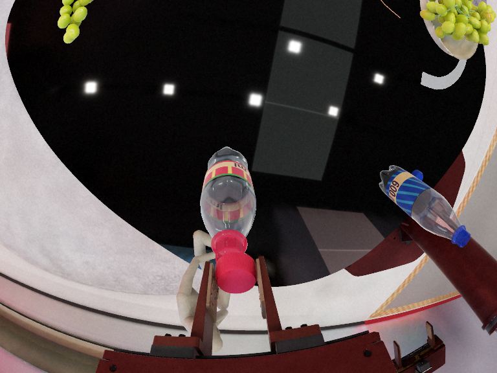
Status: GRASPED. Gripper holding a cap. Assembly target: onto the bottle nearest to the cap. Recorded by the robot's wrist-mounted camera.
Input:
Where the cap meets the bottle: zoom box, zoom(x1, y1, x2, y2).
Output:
zoom(190, 220, 290, 320)
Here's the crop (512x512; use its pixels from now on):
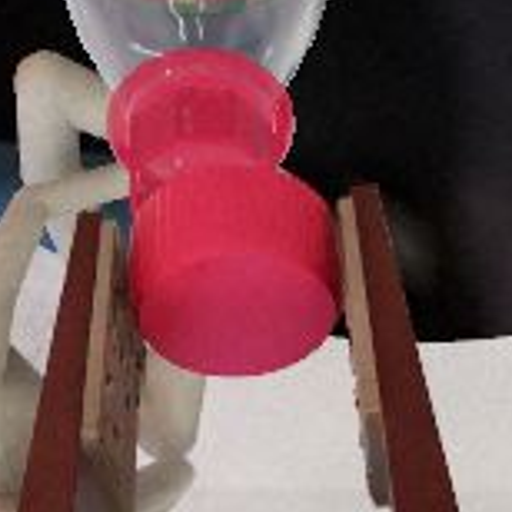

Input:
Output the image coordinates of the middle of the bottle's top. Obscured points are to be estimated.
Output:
(202, 192)

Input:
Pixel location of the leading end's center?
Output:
(233, 238)

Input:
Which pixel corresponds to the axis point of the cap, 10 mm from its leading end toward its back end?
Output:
(236, 288)

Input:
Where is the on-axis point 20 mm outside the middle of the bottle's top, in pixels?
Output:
(205, 284)

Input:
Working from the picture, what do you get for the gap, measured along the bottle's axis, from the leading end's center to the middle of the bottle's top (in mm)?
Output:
14.0

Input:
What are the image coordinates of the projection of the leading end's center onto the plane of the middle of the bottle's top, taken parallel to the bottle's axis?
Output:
(229, 175)

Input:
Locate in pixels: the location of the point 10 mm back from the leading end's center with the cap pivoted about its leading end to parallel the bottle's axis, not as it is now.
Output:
(236, 287)

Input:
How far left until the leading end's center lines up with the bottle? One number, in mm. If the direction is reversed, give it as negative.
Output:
4.4

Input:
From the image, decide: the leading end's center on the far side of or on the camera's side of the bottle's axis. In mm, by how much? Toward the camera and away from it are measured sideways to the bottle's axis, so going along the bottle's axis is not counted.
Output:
3.4 mm to the camera's side

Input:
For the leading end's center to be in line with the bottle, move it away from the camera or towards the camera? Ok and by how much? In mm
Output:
3.4 mm away

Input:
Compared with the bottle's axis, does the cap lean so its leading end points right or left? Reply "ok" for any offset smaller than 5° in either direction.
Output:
ok

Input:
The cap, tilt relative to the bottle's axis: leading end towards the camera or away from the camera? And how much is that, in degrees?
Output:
1° towards

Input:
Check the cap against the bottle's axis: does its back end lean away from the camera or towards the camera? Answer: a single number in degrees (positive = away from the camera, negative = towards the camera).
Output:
1
